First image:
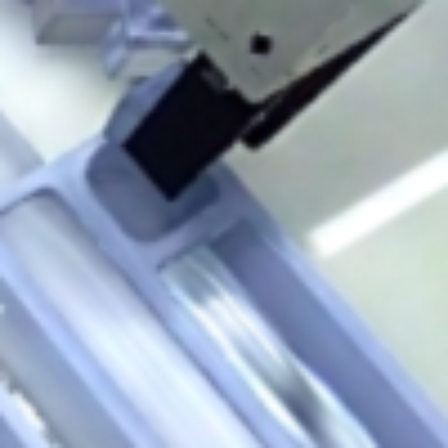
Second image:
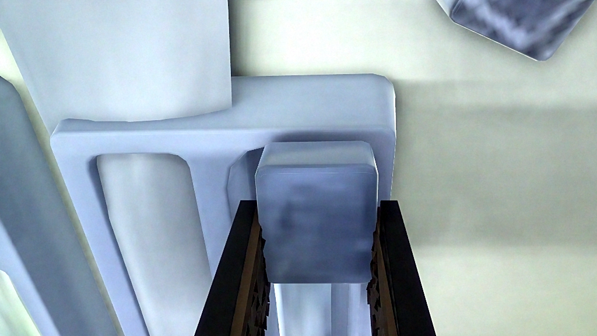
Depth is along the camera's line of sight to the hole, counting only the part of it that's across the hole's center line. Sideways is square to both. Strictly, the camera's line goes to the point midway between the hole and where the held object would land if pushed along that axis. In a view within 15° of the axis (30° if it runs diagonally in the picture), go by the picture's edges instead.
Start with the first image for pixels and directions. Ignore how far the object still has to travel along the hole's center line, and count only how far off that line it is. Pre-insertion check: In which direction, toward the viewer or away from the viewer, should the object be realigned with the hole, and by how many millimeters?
Toward the viewer, 9 mm
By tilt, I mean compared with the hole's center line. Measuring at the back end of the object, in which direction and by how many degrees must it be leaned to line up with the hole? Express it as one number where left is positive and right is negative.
-11.3°
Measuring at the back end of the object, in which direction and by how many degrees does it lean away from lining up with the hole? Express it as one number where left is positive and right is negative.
+11.3°
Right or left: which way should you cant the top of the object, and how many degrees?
Right, 11.3 degrees
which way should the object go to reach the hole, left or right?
right
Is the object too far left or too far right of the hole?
left
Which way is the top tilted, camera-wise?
Away from the camera.
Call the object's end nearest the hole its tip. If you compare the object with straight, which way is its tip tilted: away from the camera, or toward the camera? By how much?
Toward the camera, 1.8 degrees
